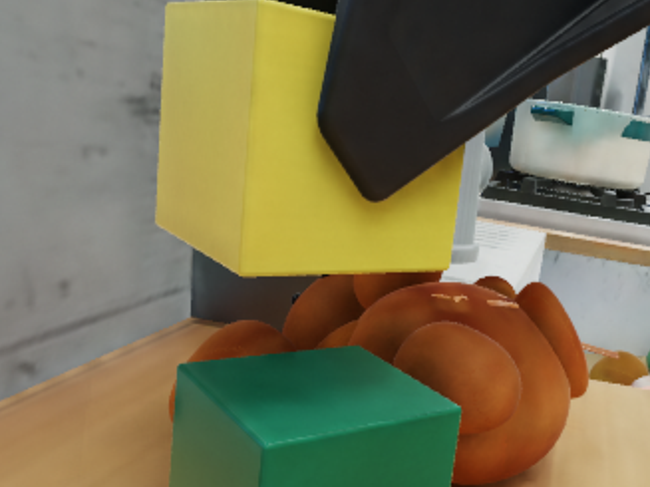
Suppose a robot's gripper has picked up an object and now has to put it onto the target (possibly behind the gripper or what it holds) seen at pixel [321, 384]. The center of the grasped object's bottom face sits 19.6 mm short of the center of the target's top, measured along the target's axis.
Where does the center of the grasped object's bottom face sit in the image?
(302, 248)
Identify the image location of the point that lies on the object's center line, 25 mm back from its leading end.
(319, 58)
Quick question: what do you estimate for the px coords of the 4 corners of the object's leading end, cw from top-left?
(153, 225), (344, 228), (451, 271), (239, 278)
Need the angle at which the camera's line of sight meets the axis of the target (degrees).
69 degrees
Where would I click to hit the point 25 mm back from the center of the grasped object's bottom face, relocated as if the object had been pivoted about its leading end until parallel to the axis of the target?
(321, 59)
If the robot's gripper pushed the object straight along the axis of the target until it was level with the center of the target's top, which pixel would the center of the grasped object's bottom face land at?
(288, 384)
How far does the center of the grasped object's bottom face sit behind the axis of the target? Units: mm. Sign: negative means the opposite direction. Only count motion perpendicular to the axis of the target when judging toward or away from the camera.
-0.7
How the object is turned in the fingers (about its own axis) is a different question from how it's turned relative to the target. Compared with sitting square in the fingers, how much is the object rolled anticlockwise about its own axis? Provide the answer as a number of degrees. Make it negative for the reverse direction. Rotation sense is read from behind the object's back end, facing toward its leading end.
1
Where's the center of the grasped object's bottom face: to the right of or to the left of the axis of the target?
Left
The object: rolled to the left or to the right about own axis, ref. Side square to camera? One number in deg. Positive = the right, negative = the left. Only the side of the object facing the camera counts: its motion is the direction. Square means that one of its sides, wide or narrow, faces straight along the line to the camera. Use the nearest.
26
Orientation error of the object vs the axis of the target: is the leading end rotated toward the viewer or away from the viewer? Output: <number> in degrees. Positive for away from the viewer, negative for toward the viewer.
0
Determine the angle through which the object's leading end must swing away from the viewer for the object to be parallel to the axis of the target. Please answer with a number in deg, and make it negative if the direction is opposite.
0
